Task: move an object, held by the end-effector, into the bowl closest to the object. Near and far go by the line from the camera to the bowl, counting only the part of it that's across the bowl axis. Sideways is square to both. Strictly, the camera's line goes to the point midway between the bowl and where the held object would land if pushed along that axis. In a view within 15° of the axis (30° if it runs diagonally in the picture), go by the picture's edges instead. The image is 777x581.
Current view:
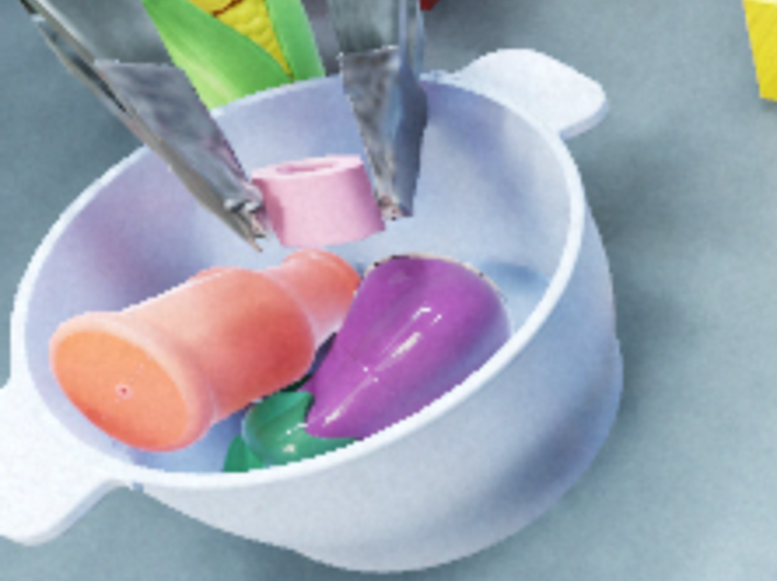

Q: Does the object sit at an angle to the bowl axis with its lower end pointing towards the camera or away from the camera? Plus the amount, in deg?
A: 23° towards
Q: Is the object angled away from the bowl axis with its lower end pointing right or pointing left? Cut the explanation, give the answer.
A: left
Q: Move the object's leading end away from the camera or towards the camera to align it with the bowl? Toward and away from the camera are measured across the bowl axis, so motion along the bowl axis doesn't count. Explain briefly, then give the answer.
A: Lower end at (334, 233), bowl at (307, 252)
Gap along the axis ≈ 5.8 mm
Pushed straight in, it lands at (350, 254)
Its miss has a component of 23.9 px towards the camera
Scale that way ≈ 3.22 px/mm
Offset = 23.9 / 3.22 = 7.4 mm
Answer: away
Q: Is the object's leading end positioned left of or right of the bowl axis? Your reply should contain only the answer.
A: right
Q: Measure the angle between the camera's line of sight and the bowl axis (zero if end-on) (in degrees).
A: 55
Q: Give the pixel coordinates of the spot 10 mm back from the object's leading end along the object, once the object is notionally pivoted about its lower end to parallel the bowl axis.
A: (304, 194)
